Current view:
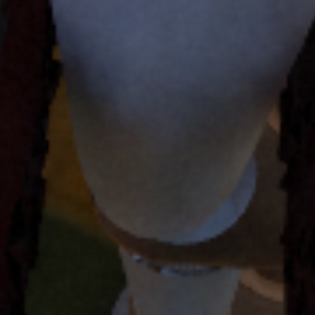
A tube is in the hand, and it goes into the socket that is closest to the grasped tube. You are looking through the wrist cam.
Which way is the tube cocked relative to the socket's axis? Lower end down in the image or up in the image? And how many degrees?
1.4° up
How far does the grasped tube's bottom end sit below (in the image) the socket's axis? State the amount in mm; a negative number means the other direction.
0.5
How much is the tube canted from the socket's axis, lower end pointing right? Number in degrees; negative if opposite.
-1.0
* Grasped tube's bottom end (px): (158,170)
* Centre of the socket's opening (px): (182,169)
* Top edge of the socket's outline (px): (182,95)
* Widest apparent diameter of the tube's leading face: 141 px
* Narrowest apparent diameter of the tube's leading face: 138 px
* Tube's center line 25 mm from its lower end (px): (164,127)
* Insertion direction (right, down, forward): [-0.02, 0.23, 0.97]
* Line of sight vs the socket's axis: 10.7°
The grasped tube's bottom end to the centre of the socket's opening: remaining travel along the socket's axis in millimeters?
Hard to tell from nearly end-on: probably 0 to 16 mm. A look from the side would help.
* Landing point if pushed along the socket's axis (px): (158,174)
